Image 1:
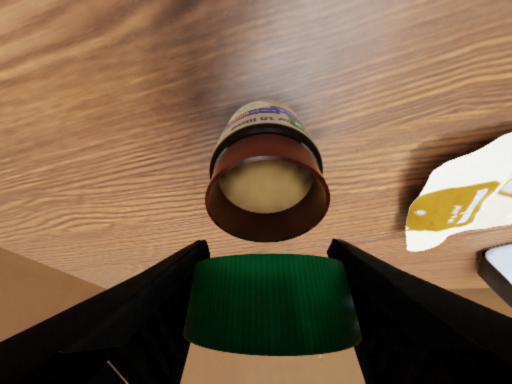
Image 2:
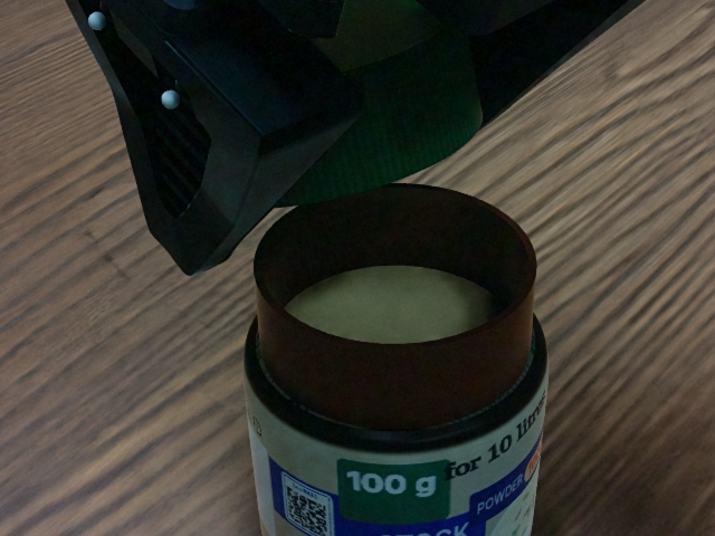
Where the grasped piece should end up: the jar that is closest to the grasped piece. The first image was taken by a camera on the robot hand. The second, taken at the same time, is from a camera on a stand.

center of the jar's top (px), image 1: [266, 210]
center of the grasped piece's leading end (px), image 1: [267, 267]
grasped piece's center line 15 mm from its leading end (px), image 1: [268, 305]
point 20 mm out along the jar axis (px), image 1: [267, 248]
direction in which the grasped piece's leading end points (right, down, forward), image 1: [0.00, -0.84, 0.55]
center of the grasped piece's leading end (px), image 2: [323, 143]
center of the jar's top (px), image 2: [394, 258]
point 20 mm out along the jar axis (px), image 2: [394, 177]
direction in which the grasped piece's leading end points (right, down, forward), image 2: [0.20, 0.89, 0.41]
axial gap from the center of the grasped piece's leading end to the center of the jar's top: 18.1 mm
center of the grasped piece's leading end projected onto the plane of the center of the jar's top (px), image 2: [326, 214]
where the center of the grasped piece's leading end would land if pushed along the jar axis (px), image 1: [266, 236]

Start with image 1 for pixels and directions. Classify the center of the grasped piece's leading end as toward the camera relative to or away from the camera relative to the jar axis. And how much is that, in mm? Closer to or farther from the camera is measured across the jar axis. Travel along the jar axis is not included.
away, 22.3 mm

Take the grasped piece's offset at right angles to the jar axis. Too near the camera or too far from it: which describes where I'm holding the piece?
Too far from it.

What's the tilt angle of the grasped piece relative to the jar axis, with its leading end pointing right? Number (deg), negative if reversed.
0

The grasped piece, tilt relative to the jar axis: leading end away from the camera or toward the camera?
toward

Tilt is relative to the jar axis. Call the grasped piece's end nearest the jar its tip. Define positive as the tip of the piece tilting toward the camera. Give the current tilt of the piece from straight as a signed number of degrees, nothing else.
15
